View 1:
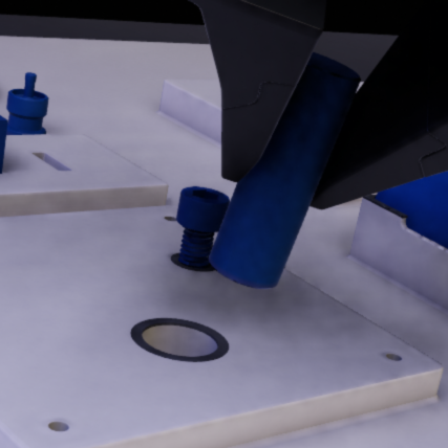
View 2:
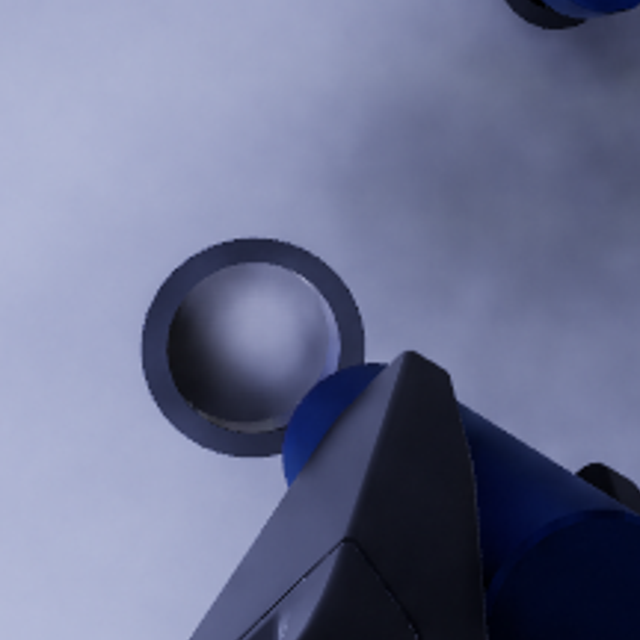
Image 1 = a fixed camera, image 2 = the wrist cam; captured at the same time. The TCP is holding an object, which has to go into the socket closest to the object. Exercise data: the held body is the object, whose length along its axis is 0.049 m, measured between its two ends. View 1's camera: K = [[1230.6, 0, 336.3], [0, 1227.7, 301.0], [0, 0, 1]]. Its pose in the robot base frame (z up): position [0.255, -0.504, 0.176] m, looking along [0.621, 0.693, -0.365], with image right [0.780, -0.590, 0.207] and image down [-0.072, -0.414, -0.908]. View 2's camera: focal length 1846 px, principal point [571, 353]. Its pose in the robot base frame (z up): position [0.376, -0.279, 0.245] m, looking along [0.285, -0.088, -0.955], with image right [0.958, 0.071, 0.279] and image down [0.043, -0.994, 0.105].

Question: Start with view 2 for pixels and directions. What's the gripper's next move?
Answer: Tilt the object's tail end 8 degrees to the left and 6 degrees toward the top of the picture, pivoting on its leading end. Shift the object 7.8 mm to the left and 7.5 mm toward the top of the picture. Then push it straight in.
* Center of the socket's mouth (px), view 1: [180, 339]
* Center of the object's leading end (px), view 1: [242, 272]
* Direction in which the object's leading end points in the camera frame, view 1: [-0.37, 0.87, 0.33]
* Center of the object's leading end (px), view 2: [366, 447]
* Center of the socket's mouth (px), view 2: [255, 348]
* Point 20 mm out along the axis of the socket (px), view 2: [280, 371]
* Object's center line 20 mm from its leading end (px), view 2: [442, 507]
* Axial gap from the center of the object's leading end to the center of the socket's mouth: 18.8 mm
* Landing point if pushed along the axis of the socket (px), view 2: [334, 419]
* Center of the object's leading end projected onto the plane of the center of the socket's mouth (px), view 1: [227, 349]
